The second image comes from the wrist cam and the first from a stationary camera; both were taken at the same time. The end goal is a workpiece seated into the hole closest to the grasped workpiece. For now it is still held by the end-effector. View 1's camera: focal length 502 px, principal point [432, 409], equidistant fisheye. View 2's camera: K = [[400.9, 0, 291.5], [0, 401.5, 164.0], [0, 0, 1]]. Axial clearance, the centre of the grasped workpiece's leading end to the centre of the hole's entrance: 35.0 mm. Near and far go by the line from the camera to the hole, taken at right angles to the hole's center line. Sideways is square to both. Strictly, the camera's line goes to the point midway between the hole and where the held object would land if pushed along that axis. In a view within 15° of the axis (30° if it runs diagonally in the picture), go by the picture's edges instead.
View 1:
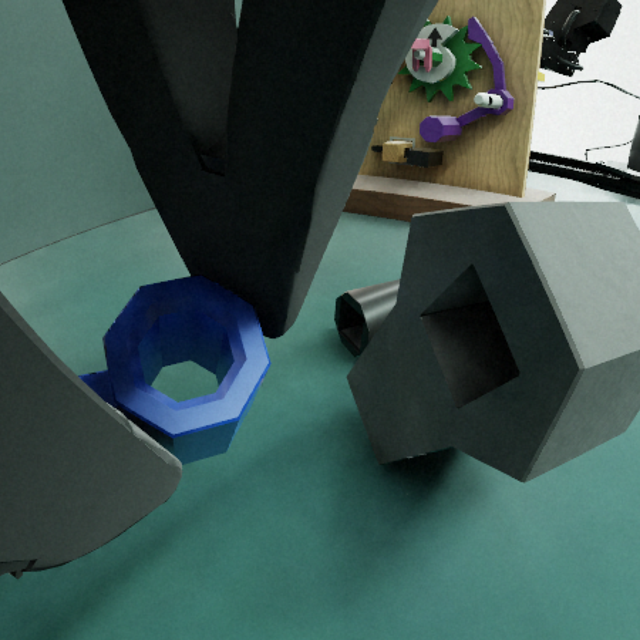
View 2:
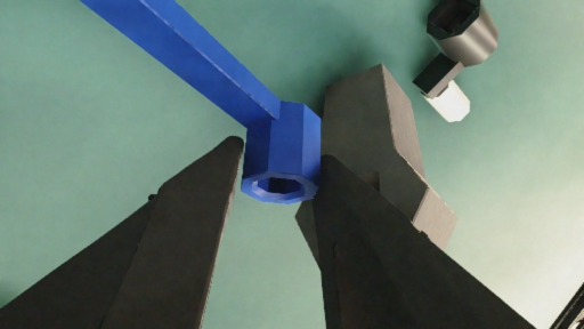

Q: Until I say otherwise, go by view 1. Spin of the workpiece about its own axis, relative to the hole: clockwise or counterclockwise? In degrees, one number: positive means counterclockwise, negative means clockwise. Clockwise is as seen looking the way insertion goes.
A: 0.0
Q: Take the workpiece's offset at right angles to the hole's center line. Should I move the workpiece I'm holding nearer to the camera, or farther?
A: I should move it farther.
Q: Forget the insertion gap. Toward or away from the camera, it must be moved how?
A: Away from the camera
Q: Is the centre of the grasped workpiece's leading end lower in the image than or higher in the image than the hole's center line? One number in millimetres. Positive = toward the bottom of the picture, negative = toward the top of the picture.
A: -4.7
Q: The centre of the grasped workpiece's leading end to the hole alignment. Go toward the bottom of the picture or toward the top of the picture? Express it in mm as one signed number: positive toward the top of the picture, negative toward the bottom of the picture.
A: -4.7
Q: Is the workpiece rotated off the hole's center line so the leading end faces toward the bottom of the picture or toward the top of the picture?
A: down
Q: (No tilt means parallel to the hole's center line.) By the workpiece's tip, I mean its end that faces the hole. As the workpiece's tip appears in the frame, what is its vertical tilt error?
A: Tip tilted down
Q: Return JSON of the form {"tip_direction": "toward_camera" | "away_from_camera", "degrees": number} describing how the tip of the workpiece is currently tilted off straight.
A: {"tip_direction": "away_from_camera", "degrees": 1.6}
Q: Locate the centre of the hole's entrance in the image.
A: [464, 341]
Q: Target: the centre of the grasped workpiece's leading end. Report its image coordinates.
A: [251, 362]
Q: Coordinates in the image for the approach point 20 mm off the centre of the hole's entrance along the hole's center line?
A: [354, 370]
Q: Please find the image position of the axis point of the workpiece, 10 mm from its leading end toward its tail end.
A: [177, 380]
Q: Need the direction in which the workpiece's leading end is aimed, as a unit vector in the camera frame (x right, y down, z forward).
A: [0.82, -0.24, 0.52]
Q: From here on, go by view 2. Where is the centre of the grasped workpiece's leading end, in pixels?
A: [301, 167]
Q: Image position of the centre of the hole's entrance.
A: [354, 203]
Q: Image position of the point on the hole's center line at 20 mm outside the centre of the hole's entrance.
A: [321, 180]
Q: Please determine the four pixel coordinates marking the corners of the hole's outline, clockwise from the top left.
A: [330, 182], [378, 170], [381, 228], [329, 236]
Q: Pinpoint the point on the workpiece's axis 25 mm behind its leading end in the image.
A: [237, 123]
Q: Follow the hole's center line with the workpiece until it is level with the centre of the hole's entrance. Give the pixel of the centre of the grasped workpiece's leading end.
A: [364, 212]
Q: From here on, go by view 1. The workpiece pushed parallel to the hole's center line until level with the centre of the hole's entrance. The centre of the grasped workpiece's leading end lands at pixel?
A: [466, 311]
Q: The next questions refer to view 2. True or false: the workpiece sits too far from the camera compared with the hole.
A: False
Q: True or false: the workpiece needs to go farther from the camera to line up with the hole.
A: True
